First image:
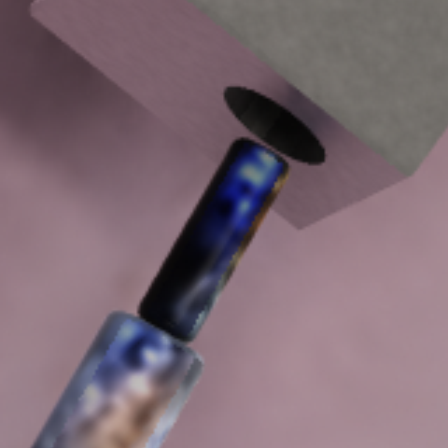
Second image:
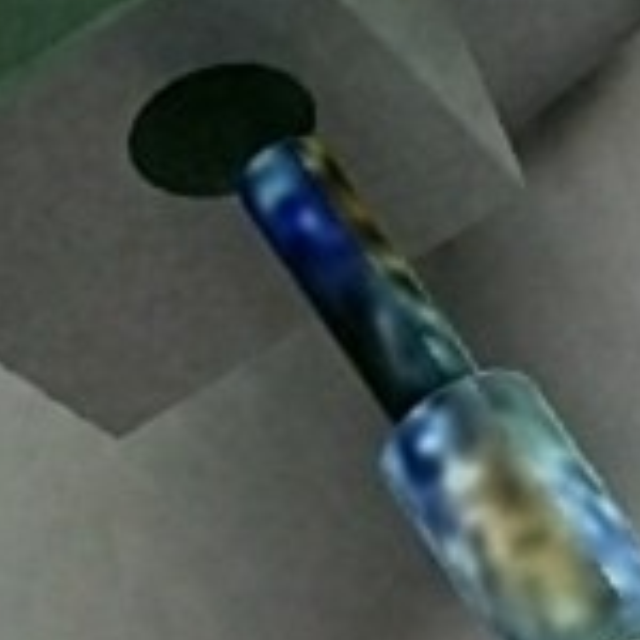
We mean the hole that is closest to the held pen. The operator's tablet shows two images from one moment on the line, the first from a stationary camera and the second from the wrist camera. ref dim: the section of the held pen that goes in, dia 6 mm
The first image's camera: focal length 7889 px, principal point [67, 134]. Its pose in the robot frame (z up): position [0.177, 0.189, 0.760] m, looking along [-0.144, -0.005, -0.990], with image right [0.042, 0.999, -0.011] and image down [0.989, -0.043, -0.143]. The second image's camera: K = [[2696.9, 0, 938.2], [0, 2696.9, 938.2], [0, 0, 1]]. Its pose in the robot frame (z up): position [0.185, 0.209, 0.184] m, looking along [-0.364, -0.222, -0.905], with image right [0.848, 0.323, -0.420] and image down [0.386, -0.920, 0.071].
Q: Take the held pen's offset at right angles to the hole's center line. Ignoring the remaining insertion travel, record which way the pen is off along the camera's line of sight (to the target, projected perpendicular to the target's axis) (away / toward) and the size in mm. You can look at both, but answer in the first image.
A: Away, 3.3 mm

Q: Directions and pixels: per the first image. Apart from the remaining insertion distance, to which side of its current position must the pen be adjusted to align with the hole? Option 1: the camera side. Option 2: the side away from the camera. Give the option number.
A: 1

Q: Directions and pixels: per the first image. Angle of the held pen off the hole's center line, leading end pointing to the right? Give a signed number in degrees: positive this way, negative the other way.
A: -6.1

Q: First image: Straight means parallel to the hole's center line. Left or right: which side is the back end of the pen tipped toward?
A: Right

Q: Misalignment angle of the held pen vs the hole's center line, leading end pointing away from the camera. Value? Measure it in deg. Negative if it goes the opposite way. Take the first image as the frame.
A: -13.9

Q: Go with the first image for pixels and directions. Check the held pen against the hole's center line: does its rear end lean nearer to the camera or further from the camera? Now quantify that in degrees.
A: further, 13.9°
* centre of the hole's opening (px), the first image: [274, 125]
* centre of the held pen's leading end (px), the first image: [266, 148]
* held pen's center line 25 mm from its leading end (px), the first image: [129, 388]
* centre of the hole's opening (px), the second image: [223, 132]
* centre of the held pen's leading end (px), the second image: [275, 163]
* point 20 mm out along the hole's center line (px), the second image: [329, 405]
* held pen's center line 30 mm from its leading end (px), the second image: [550, 566]
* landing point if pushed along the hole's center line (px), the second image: [269, 148]
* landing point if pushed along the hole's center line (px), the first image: [273, 139]
